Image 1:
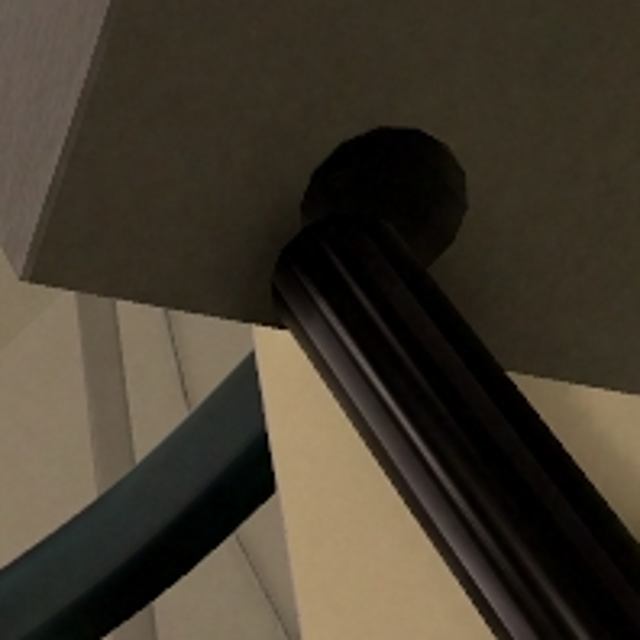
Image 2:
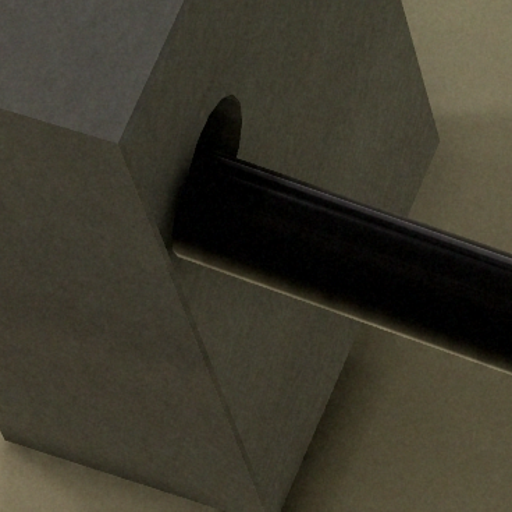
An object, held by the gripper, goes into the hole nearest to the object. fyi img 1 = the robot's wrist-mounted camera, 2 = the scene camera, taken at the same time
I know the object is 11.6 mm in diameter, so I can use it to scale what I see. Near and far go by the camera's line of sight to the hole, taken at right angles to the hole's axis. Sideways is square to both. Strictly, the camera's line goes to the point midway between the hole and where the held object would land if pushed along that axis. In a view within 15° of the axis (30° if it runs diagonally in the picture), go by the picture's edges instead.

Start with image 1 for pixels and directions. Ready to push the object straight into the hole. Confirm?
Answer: Not yet. Swing the object's back end 3° nearer to the camera, pivoting on its leading end. Move the object 6.1 mm to the right and 2.2 mm nearer to the camera. Then slide it straight in.
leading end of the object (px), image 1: (340, 276)
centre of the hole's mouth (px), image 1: (385, 207)
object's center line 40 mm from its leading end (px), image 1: (552, 570)
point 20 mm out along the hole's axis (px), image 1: (481, 328)
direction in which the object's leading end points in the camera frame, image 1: [-0.50, -0.57, 0.65]
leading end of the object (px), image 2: (195, 203)
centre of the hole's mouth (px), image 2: (214, 158)
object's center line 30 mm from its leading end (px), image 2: (462, 297)
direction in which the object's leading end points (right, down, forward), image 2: [-0.91, -0.31, 0.29]
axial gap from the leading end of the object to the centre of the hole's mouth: 0.9 mm
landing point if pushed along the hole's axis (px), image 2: (188, 201)
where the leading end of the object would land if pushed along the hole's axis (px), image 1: (336, 271)
